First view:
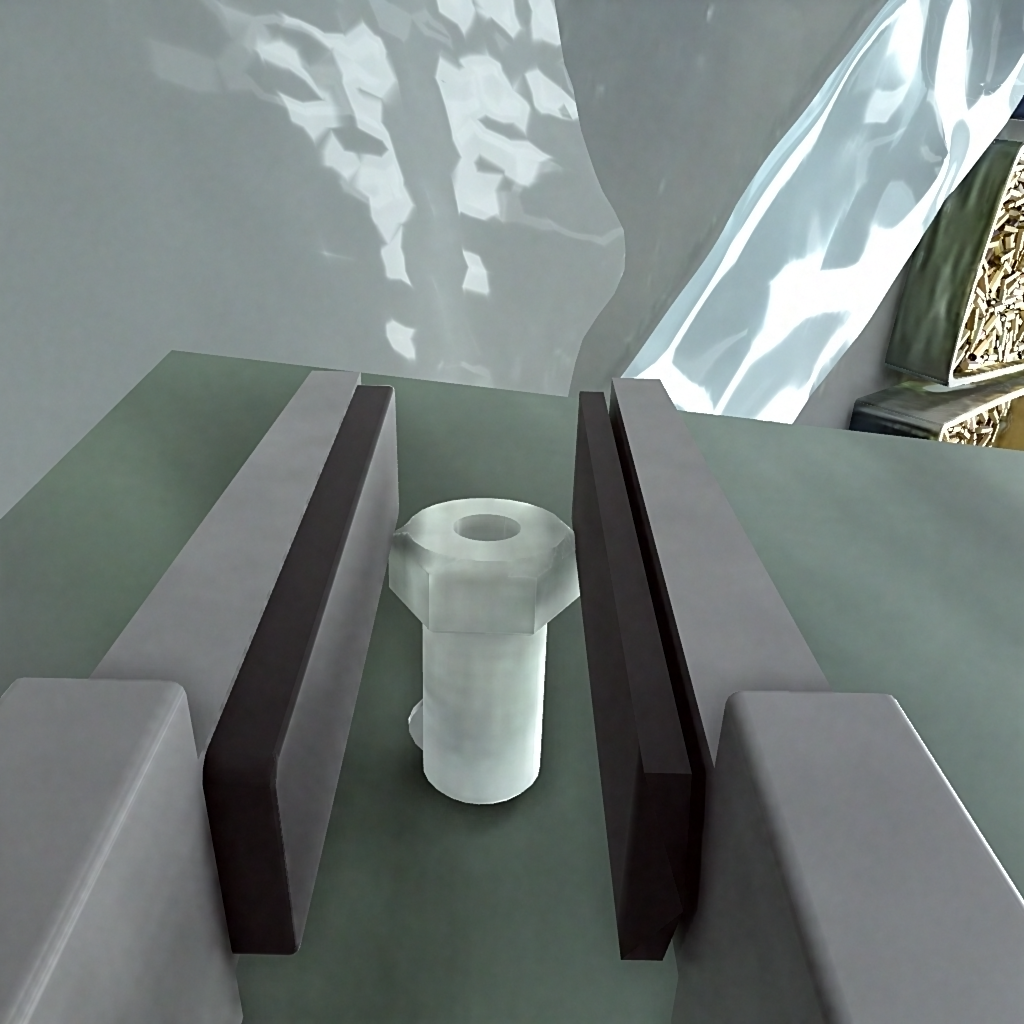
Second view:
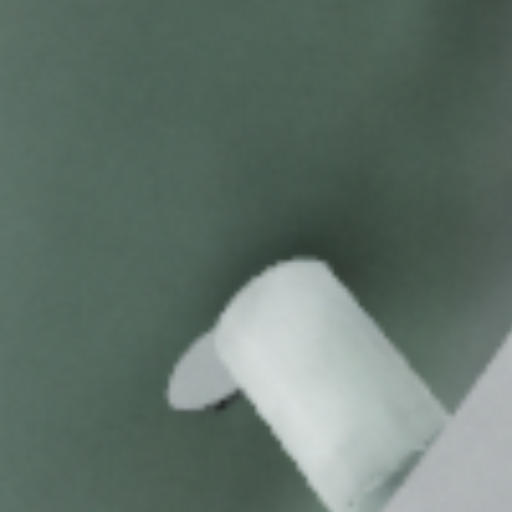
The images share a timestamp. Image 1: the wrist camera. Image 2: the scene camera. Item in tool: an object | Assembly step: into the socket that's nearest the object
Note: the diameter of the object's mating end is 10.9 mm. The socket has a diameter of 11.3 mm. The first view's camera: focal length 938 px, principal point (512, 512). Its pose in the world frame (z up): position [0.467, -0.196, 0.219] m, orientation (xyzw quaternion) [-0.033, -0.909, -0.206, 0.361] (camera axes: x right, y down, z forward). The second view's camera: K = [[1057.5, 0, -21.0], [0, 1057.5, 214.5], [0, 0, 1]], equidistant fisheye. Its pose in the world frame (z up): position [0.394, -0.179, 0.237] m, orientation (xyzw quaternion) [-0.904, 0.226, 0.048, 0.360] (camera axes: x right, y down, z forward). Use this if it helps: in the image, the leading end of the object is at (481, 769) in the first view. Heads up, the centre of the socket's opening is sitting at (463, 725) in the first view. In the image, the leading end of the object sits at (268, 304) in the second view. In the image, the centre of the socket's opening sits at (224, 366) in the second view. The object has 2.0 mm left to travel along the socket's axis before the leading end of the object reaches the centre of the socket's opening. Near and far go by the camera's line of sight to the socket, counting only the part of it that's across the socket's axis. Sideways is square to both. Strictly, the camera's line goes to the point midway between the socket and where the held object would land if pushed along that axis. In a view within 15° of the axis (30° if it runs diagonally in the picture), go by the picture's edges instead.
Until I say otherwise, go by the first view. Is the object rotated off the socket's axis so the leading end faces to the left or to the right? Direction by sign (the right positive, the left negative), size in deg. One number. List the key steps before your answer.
Leading end at (481, 769)
20 mm back along its center line: (485, 580)
If it were straight, that would be at (504, 597)
The difference has a component of 20.9 px to the left
At about 11.7 px/mm, that's 20.9 / 11.7 = 1.8 mm
Its tail end leans asin(1.8 / 20) = 5° that way, so its leading end points to the right
Answer: 5
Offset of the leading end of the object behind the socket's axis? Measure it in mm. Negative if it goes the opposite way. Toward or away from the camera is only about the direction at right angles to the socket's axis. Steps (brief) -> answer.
The first view: leading end at (481, 769), socket at (463, 725)
The second view: leading end at (268, 304), socket at (224, 366)
Let g be the gap along the axis, d the offset away from the first view's camera, and s the offset to the right in the first view
s ≈ 2.3 mm
In the first view it looks -3.9 mm out along the axis: 0.74 g + 0.68 d - 0.01 s = -3.9
In the second view it looks 5.7 mm across the axis (right is positive): -0.88 d - 0.48 s = 5.7
Solving: g = 1.9 mm, d = -7.7 mm
Answer: -7.7
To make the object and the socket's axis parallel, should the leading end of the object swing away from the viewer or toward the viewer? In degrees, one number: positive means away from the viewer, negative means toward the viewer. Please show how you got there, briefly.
If it were straight, the object would be seen about 45° from end-on
It's seen about 52° from end-on
Its tail end leans 52 - 45 = 7° away from the viewer, so its leading end points toward the viewer
Answer: 7
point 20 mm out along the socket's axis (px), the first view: (483, 563)
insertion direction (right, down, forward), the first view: [-0.12, 0.86, 0.49]
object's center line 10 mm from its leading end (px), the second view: (341, 398)
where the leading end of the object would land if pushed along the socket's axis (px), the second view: (254, 289)
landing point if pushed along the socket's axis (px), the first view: (479, 784)
